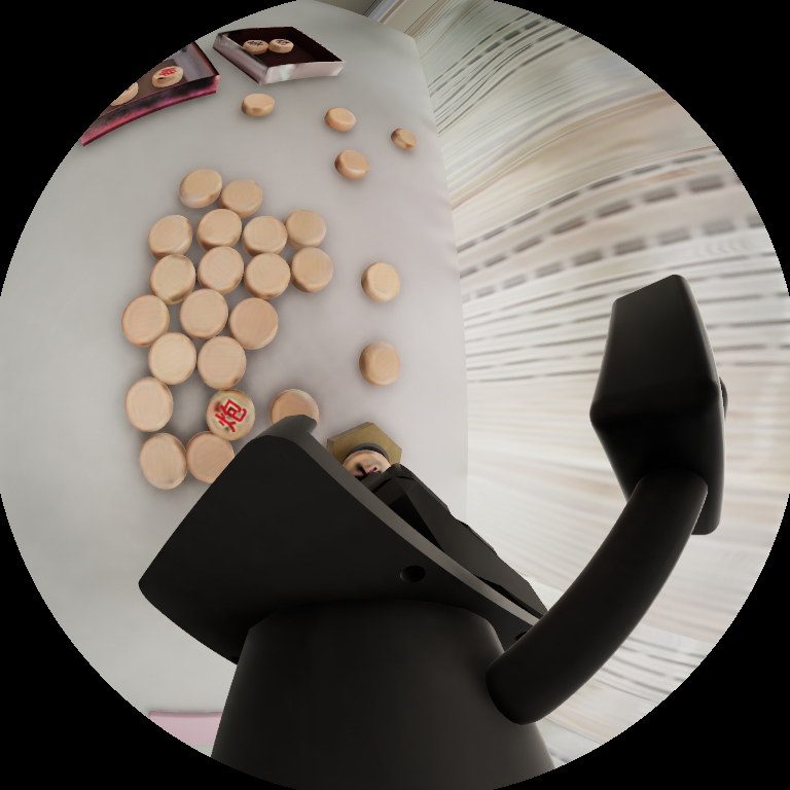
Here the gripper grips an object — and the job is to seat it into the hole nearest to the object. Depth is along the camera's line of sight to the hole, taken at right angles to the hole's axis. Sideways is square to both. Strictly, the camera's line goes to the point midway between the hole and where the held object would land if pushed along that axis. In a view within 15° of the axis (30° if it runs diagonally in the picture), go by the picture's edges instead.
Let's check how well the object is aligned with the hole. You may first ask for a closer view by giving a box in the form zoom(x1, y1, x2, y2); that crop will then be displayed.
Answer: zoom(270, 400, 380, 510)
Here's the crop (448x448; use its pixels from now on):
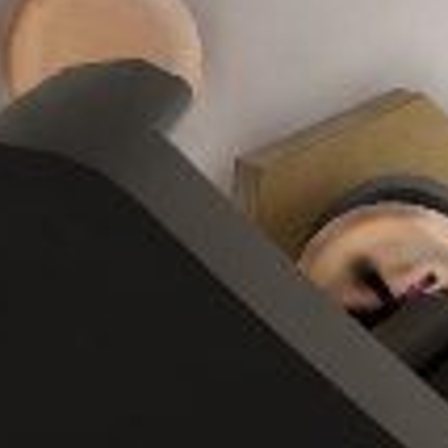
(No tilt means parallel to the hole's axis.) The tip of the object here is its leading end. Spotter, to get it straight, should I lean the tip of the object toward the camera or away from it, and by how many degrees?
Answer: Toward the camera, 16°
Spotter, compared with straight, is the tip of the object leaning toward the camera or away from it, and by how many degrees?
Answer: Away from the camera, 16°
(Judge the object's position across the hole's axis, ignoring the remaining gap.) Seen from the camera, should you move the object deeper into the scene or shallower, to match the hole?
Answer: Deeper
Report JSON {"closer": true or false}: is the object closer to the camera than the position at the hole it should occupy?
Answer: {"closer": true}
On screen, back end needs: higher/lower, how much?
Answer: Higher, 7°
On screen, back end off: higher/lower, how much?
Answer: Lower, 7°
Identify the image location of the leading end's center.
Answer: [387, 294]
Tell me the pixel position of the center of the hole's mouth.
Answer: [396, 278]
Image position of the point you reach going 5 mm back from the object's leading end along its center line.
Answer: [394, 302]
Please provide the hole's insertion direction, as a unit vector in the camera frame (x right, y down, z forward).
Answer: [-0.56, 0.01, 0.83]
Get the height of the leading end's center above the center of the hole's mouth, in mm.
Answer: 10.5 mm
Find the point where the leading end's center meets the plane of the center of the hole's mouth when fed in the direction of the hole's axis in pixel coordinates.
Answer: [353, 277]
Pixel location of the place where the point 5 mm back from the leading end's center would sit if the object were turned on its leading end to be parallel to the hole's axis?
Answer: [404, 302]
